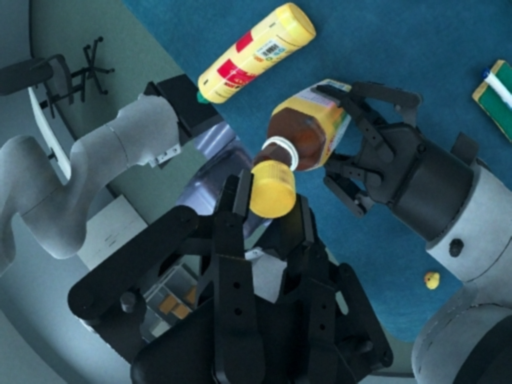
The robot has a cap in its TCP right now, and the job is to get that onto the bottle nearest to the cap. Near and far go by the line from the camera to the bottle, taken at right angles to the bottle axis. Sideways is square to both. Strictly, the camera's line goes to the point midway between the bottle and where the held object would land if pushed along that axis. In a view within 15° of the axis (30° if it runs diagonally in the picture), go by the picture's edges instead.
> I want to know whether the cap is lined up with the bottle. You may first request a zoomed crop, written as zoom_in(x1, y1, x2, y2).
zoom_in(230, 120, 330, 220)
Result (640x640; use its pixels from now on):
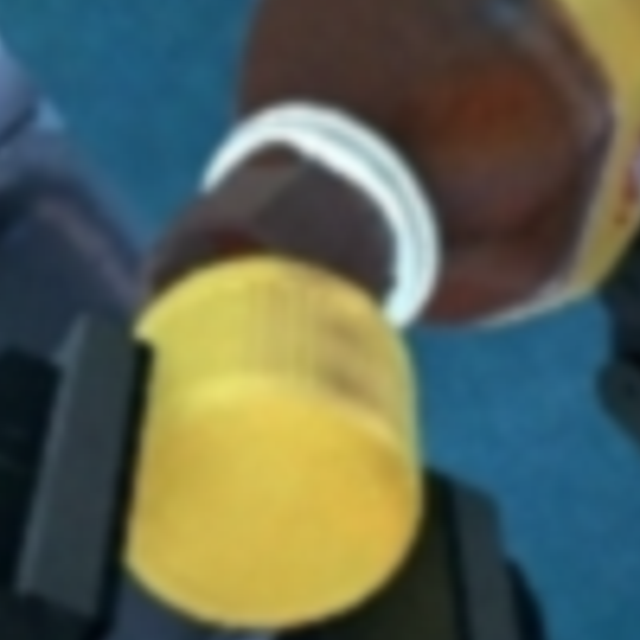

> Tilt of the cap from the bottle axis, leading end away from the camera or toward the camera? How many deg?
away, 16 degrees

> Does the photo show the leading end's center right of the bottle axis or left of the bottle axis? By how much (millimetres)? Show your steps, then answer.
Leading end at (261, 387), bottle at (235, 313)
Gap along the axis ≈ 12.2 mm
Pushed straight on, it lands at (316, 325)
Its miss has a component of 67.8 px right
Scale that way ≈ 9.47 px/mm
Offset = 67.8 / 9.47 = 7.2 mm
So: right, 7.2 mm

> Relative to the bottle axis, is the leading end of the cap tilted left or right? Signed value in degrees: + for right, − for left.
-21

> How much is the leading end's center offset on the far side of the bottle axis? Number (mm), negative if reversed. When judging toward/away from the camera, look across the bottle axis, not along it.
-6.6

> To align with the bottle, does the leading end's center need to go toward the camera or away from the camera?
away

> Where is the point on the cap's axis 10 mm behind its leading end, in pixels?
(258, 450)
